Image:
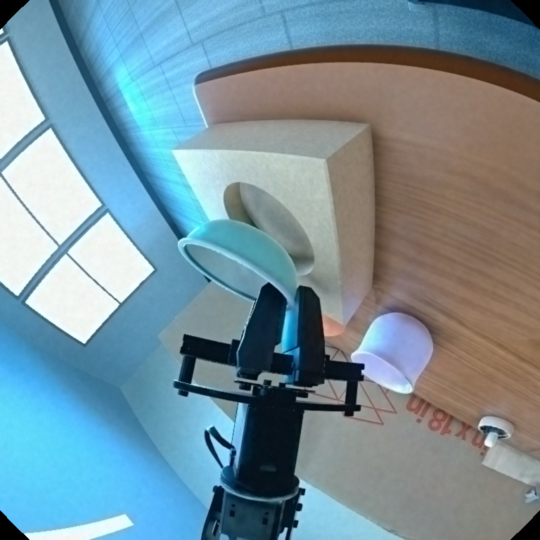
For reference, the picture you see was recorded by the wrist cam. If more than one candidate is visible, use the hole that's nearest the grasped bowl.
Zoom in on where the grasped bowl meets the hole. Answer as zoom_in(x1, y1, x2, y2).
zoom_in(150, 140, 350, 340)
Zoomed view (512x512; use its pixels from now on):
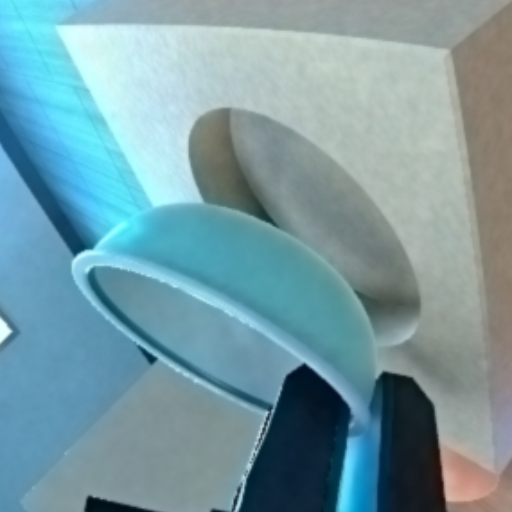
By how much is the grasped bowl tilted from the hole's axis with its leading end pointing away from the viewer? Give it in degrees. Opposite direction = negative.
+1.6
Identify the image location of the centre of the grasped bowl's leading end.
[266, 266]
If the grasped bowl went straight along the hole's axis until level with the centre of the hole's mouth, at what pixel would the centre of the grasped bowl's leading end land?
[291, 242]
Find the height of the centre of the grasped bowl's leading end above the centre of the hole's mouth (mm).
8.6 mm
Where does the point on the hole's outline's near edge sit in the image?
[354, 179]
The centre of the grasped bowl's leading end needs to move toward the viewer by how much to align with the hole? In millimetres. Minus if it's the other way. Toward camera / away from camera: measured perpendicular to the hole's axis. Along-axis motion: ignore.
+3.5
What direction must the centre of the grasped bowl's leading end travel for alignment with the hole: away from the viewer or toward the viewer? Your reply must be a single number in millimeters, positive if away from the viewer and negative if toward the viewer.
-3.5
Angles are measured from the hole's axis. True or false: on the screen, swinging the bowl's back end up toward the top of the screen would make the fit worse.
False
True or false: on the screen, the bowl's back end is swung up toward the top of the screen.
False
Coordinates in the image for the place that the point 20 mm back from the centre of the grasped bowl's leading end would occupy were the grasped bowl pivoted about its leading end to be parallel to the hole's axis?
[203, 327]
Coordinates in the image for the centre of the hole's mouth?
[294, 236]
